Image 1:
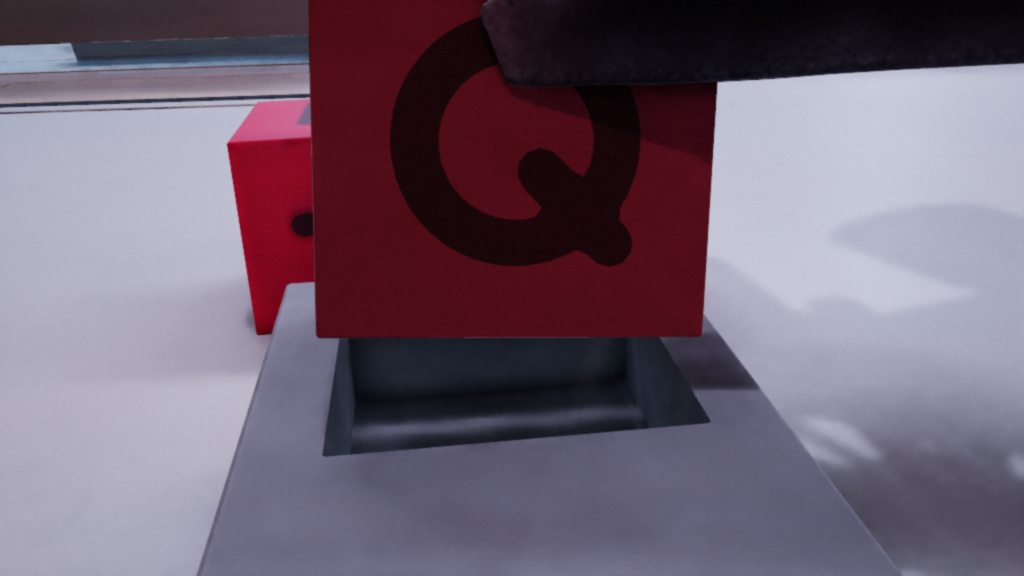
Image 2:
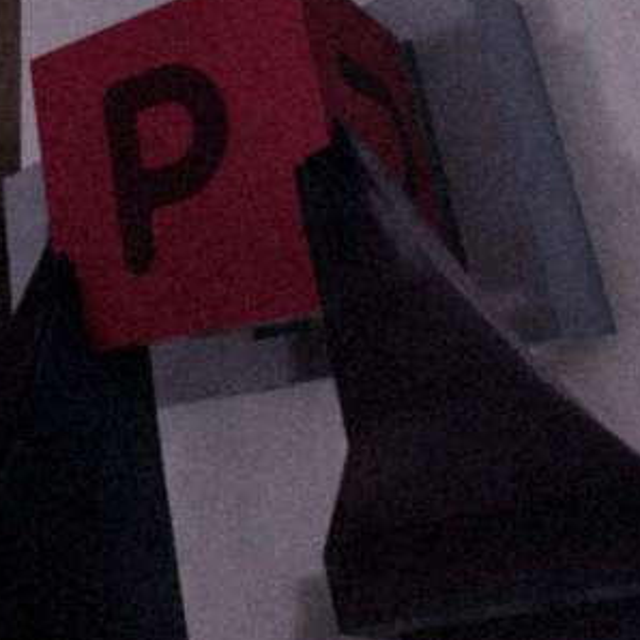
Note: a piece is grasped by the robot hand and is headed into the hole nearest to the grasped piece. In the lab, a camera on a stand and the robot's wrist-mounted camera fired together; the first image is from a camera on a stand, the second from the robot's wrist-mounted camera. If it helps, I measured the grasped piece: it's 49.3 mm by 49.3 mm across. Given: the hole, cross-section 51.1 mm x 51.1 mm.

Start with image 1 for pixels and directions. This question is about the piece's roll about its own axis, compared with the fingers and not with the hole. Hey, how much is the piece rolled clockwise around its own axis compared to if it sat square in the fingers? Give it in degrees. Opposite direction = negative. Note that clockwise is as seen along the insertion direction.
8
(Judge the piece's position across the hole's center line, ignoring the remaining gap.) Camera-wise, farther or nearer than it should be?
Farther
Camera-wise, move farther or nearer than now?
Nearer
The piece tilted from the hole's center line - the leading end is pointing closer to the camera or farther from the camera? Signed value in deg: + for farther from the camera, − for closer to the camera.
-10
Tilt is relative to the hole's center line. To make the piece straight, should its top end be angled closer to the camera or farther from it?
It should be angled closer to the camera.
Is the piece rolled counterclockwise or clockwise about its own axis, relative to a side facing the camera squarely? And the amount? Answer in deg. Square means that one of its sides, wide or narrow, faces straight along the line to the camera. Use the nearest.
Counterclockwise, 4 deg
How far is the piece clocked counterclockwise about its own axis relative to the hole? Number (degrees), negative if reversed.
-1
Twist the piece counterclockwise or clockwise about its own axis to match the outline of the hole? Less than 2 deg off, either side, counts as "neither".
neither
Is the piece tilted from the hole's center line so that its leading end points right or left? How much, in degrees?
Left, 3 deg
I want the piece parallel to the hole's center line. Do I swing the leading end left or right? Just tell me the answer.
Right
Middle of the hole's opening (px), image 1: [501, 354]
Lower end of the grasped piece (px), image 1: [498, 297]
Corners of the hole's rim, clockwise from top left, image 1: [344, 304], [626, 283], [711, 422], [321, 457]
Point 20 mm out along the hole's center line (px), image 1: [495, 232]
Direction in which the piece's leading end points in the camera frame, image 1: [-0.02, 0.98, 0.20]
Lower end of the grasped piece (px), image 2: [306, 191]
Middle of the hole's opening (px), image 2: [328, 196]
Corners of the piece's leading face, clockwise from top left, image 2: [183, 109], [397, 35], [458, 292], [221, 336]
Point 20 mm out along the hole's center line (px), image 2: [271, 185]
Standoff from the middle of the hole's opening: 9.3 mm
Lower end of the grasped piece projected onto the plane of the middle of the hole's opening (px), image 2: [331, 196]
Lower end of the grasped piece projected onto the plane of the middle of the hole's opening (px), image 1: [501, 352]
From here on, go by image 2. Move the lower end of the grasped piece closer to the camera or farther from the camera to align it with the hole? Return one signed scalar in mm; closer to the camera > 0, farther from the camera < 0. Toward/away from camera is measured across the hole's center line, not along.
-0.7
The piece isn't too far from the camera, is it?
No, it isn't.
